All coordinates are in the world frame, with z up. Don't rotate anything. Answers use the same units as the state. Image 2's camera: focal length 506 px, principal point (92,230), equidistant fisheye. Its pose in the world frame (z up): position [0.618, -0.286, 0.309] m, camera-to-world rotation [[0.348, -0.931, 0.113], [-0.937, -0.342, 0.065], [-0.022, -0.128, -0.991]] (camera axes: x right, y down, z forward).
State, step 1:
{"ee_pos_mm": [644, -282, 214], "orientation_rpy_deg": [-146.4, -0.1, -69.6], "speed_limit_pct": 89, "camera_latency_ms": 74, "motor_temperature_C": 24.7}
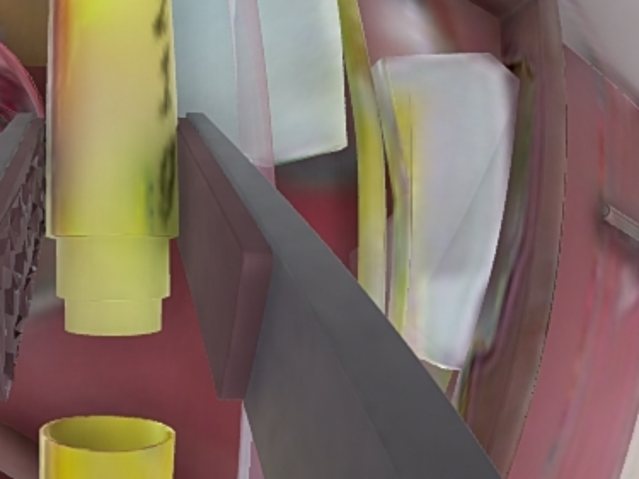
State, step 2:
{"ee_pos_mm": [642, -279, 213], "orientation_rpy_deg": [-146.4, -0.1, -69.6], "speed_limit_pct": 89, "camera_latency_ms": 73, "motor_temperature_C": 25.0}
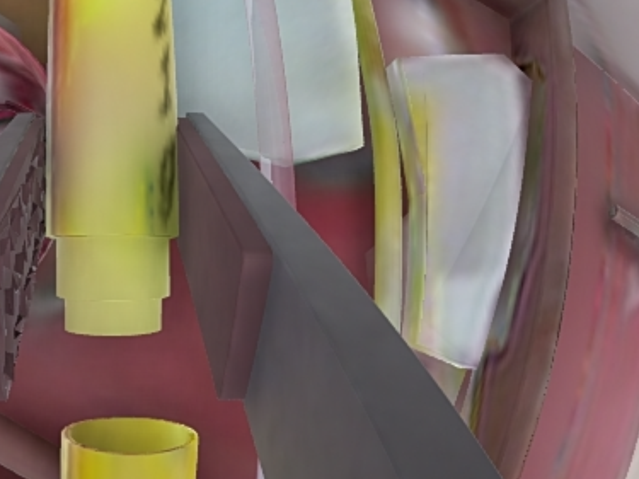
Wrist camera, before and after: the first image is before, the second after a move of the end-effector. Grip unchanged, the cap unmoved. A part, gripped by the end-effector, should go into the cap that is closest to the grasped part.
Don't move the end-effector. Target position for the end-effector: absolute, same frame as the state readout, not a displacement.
[642, -279, 213]
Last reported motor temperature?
25.0 C
